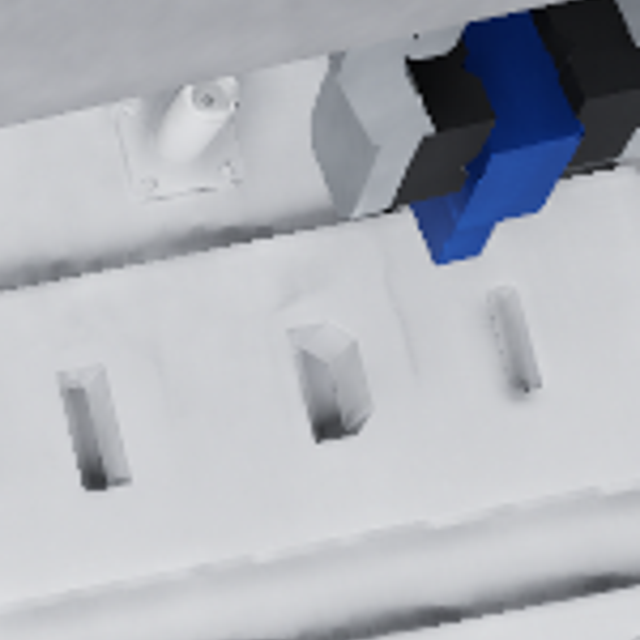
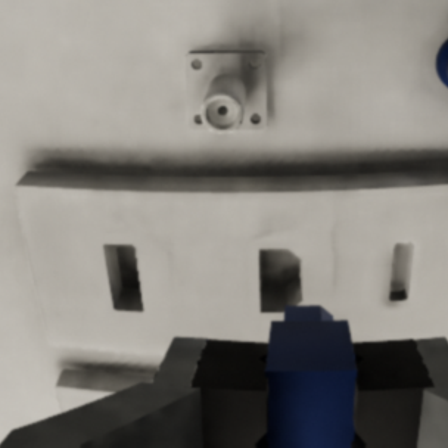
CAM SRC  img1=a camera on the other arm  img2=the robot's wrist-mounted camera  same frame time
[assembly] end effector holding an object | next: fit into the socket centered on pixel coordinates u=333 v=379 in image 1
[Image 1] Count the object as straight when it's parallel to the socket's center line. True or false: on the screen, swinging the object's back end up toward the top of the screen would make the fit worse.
True
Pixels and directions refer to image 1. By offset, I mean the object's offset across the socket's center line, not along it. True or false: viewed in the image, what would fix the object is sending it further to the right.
False
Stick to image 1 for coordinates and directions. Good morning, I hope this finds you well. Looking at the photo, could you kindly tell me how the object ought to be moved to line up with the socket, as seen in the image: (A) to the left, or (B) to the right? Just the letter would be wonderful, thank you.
A
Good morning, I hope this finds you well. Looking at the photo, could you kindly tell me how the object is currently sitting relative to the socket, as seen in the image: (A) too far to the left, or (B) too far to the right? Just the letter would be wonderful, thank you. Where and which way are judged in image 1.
B
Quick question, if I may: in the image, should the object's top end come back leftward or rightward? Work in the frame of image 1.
It should come back 6° rightward.
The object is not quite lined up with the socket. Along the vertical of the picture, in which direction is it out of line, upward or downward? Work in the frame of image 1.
Upward
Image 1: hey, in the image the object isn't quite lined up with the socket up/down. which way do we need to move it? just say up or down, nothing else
down
